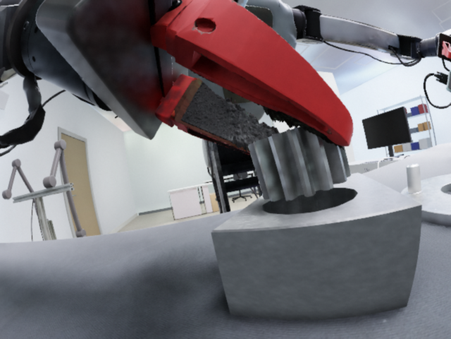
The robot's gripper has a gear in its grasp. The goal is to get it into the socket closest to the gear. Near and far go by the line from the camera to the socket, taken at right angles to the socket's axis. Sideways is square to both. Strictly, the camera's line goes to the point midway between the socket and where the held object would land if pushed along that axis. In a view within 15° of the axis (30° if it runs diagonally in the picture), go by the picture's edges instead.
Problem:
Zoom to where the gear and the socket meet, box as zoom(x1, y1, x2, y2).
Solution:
zoom(210, 80, 400, 270)
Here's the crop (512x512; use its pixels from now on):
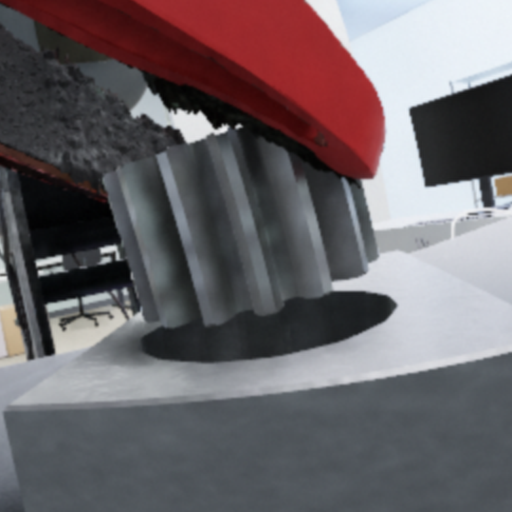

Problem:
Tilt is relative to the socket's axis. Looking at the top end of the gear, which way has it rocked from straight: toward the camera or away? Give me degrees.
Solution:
Toward the camera, 4°

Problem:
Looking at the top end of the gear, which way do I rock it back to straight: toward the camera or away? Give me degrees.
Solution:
Away from the camera, 4°
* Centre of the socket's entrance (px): (266, 320)
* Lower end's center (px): (260, 284)
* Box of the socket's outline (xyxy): [138, 290, 397, 362]
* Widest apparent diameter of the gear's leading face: 243 px
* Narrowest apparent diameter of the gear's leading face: 53 px
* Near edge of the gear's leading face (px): (266, 316)
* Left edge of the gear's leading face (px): (145, 313)
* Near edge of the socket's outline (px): (271, 357)
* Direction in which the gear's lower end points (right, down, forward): [0.29, 0.96, 0.01]
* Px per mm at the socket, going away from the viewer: 1.2
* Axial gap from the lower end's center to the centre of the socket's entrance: 6.6 mm
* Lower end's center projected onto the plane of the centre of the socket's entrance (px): (265, 321)
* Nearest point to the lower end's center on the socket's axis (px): (261, 283)
